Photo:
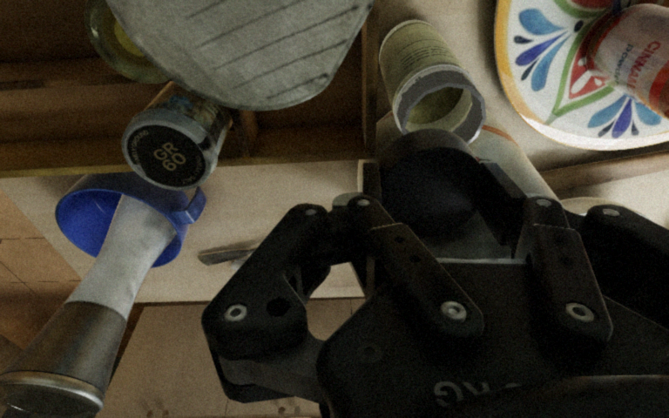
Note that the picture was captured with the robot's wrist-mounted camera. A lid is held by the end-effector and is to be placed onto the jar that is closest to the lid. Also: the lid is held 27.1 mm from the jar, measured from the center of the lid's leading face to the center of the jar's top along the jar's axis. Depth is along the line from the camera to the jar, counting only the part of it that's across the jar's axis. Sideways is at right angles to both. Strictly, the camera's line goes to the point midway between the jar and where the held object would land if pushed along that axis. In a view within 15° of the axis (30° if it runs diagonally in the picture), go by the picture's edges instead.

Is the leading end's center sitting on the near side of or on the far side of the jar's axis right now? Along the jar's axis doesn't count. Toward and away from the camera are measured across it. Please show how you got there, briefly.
Leading end at (422, 175), jar at (444, 123)
Gap along the axis ≈ 27.1 mm
Pushed straight on, it lands at (412, 146)
Its miss has a component of 8.0 px to the far side
Scale that way ≈ 1.54 px/mm
Offset = 8.0 / 1.54 = 5.2 mm
=> far side
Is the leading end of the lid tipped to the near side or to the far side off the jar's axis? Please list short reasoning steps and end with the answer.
Leading end at (422, 175)
20 mm back along its center line: (431, 197)
If it were straight, that would be at (431, 202)
The difference has a component of 4.1 px to the near side
At about 1.61 px/mm, that's 4.1 / 1.61 = 2.5 mm
Its rear end leans asin(2.5 / 20) = 7° that way, so its leading end points to the far side
=> far side
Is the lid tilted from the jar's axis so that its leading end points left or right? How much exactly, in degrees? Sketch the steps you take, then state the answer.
Leading end at (422, 175)
20 mm back along its center line: (431, 197)
If it were straight, that would be at (431, 202)
The difference has a component of 2.0 px right
At about 2.29 px/mm, that's 2.0 / 2.29 = 0.9 mm
Its rear end leans asin(0.9 / 20) = 3° that way, so its leading end points left
=> 3 degrees left
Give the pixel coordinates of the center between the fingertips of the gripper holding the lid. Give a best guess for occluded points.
(425, 179)
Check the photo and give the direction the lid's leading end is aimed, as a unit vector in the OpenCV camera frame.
[0.01, -0.57, 0.82]
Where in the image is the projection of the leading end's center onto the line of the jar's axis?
(458, 152)
